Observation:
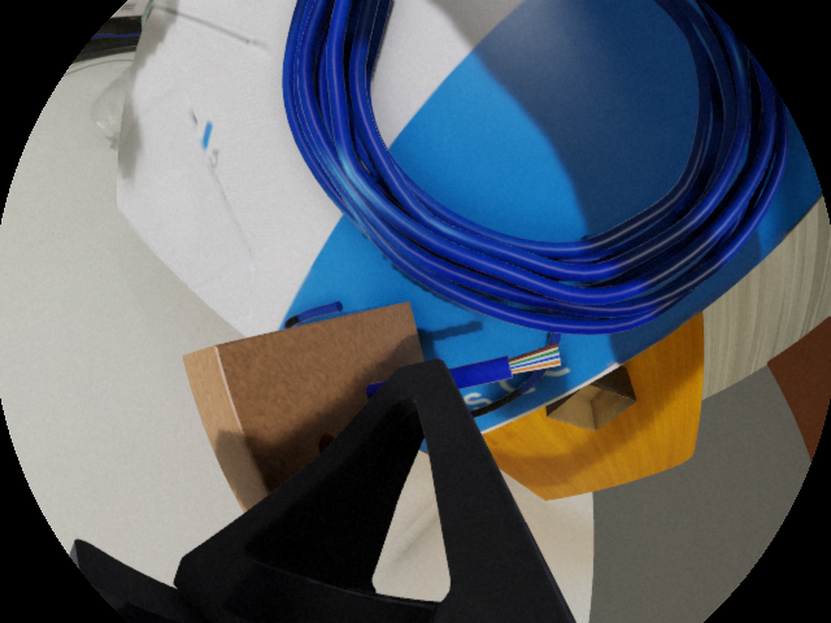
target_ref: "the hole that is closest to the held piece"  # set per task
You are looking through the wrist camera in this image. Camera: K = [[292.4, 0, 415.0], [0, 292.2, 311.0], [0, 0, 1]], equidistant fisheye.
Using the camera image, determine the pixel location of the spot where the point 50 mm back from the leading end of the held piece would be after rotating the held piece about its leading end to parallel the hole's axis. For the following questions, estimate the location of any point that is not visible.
[542, 372]

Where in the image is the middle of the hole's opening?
[327, 445]

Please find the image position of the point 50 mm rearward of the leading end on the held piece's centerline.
[540, 359]

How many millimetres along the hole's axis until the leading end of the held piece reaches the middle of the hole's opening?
14.2 mm

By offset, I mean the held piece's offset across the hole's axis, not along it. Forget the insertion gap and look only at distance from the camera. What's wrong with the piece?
Too far from the camera.

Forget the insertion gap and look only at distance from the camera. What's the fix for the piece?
Move it toward the camera.

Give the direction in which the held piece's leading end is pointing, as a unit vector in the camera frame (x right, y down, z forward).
[-0.90, 0.26, 0.36]

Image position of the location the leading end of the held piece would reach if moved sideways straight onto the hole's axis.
[363, 448]

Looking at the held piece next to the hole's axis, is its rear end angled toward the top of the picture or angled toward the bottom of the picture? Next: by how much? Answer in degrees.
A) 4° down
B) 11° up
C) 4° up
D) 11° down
C

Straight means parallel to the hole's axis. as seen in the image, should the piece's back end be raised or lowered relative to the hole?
it should be lowered.

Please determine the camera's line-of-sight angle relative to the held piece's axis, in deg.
57°

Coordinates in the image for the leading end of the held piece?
[372, 393]

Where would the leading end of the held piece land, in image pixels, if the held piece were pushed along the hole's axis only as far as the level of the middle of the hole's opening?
[337, 395]

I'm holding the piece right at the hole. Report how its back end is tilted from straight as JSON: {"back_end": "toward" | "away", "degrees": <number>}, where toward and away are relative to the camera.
{"back_end": "away", "degrees": 2}

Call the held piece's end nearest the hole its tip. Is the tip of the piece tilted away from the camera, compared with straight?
No

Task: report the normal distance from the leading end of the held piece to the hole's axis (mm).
17.6 mm
